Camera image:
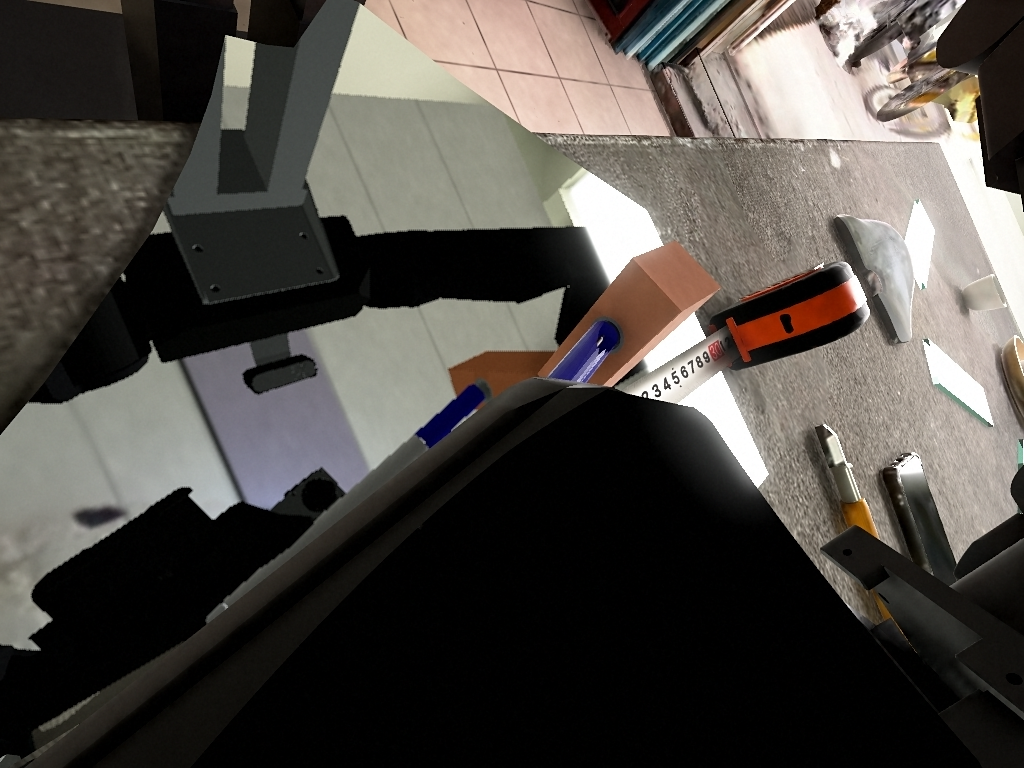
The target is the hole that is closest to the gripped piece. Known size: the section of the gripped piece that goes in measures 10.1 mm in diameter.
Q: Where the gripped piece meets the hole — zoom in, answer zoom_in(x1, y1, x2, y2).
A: zoom_in(520, 280, 650, 410)
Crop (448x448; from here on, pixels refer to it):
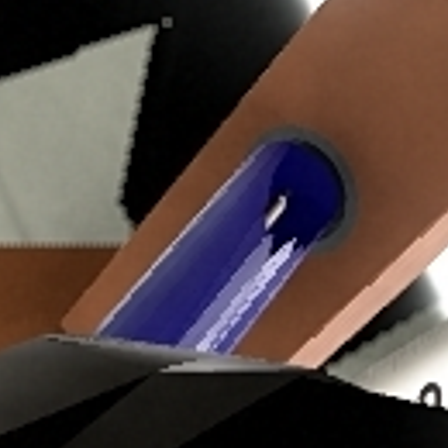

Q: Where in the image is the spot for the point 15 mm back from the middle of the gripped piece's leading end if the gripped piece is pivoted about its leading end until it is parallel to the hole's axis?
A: (197, 239)

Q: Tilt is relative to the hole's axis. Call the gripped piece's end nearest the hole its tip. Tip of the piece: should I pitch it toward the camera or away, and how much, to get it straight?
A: Toward, 5°

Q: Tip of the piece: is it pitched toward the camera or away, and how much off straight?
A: Away, 5°

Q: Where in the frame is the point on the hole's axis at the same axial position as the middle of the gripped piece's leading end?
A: (283, 199)

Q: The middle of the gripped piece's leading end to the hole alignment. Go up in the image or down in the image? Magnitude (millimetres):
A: 0.7 mm down

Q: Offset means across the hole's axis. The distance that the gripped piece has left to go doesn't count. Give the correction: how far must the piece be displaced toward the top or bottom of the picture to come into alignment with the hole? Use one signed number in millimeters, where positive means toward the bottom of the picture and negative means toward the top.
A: +0.7 mm

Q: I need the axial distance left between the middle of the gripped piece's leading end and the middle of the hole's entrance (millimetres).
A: 2.6

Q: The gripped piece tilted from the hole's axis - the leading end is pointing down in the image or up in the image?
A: up

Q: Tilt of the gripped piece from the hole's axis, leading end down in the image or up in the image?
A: up

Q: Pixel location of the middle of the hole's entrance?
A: (298, 191)

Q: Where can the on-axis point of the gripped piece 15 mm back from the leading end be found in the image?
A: (226, 265)

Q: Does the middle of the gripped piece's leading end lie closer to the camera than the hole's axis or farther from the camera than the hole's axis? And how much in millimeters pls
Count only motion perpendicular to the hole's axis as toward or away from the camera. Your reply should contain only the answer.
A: 1.5 mm closer

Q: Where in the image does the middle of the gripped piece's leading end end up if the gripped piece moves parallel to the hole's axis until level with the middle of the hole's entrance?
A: (306, 179)

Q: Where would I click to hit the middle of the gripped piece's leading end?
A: (291, 187)

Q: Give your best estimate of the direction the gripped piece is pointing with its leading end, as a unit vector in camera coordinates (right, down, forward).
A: [0.53, -0.55, 0.65]
